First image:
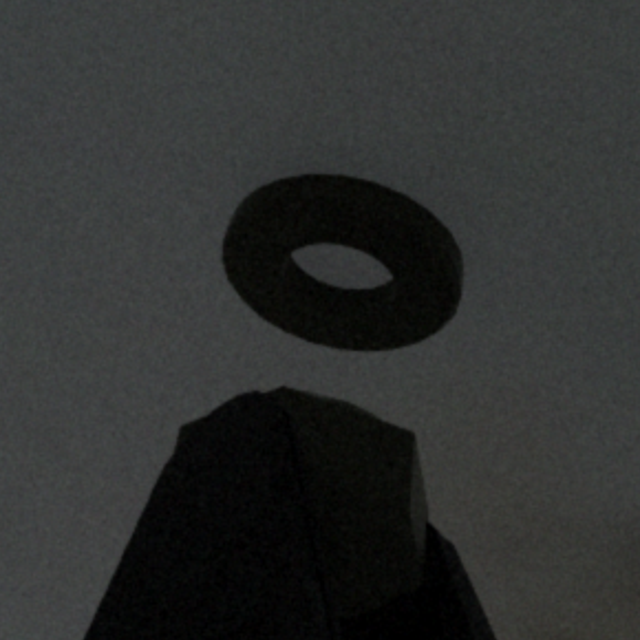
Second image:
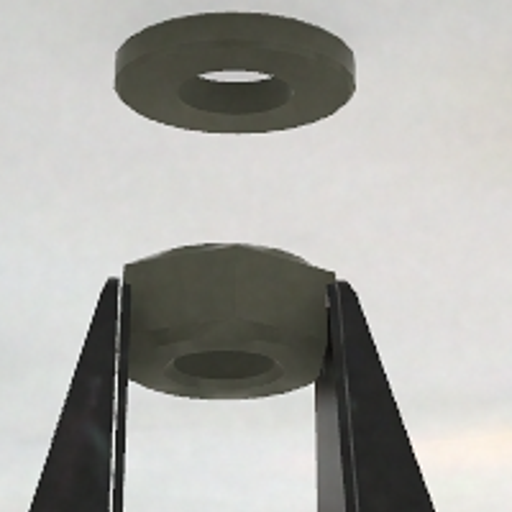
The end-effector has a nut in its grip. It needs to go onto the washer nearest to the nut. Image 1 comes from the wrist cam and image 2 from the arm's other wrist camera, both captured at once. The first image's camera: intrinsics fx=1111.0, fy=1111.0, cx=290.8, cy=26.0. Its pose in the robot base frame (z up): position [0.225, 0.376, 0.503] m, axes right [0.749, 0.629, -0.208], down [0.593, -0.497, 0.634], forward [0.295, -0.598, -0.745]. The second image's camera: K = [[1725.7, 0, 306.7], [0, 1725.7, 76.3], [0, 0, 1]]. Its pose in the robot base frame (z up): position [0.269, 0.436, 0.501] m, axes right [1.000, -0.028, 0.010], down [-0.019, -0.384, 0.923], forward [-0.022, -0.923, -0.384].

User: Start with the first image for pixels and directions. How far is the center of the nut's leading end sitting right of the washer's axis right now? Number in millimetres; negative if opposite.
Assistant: +1

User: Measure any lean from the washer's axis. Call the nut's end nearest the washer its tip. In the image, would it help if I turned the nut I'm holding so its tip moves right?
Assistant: Yes

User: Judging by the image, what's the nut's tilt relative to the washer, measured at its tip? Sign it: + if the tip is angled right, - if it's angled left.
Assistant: -3°

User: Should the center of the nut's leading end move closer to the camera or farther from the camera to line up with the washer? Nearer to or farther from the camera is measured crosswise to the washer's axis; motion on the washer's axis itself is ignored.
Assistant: Farther

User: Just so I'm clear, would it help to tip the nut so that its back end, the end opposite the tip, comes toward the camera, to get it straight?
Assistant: No
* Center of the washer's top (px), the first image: (337, 281)
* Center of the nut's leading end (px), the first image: (307, 456)
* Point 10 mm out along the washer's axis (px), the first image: (310, 405)
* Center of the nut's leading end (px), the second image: (225, 279)
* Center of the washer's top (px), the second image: (235, 93)
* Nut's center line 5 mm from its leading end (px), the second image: (224, 349)
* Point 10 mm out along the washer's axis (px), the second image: (234, 225)
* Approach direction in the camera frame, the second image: [-0.01, -0.92, 0.38]
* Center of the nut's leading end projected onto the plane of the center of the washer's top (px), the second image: (226, 85)
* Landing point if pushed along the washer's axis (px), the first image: (347, 270)

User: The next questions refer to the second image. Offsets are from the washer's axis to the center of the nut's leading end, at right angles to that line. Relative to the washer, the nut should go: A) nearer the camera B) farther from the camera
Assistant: B

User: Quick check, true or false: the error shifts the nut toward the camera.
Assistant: True
